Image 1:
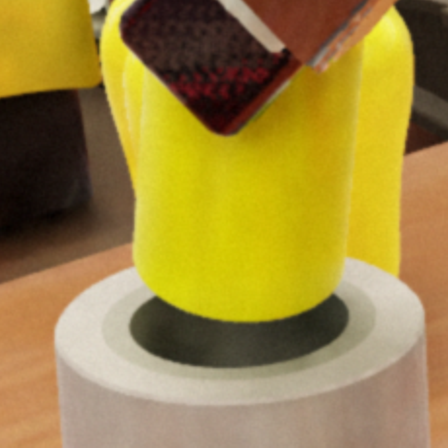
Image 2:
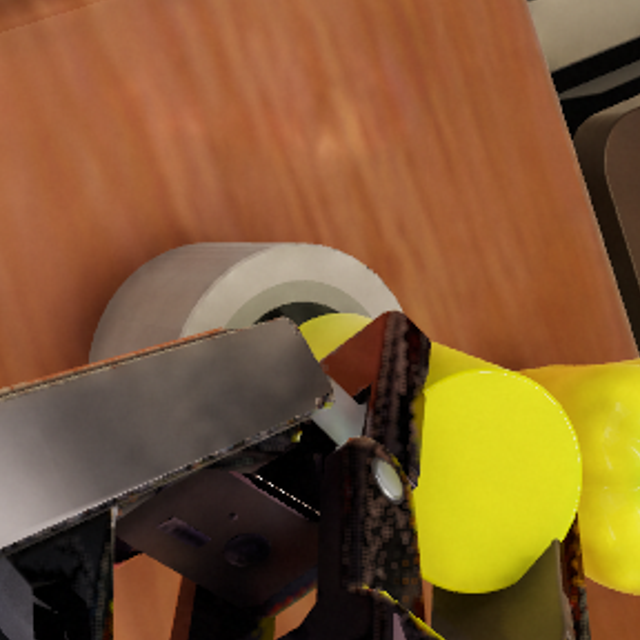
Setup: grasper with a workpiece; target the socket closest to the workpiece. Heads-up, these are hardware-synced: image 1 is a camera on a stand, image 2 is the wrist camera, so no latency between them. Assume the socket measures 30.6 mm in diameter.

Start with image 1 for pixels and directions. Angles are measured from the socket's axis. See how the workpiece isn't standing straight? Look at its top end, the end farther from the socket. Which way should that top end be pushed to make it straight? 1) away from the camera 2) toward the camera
1
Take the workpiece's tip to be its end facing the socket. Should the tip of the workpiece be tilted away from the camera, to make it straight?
No
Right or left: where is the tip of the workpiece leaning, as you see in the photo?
left
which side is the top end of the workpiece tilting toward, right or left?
right
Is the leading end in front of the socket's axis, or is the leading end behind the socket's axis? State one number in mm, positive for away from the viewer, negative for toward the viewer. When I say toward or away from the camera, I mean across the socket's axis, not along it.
3.2
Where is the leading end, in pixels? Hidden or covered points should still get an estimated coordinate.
(238, 260)
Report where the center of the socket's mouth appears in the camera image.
(239, 320)
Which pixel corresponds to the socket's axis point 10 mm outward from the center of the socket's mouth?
(235, 254)
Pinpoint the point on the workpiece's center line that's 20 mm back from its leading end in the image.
(247, 141)
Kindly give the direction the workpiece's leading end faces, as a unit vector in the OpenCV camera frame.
[-0.05, 0.83, 0.55]
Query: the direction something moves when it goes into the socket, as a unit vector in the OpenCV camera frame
[0.06, 0.93, 0.38]
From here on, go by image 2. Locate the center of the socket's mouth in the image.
(302, 388)
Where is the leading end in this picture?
(339, 397)
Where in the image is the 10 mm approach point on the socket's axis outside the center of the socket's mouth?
(331, 393)
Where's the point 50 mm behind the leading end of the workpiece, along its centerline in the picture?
(457, 464)
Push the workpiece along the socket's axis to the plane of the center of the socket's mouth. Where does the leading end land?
(316, 392)
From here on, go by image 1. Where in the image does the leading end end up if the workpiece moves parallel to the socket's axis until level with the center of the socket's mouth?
(241, 310)
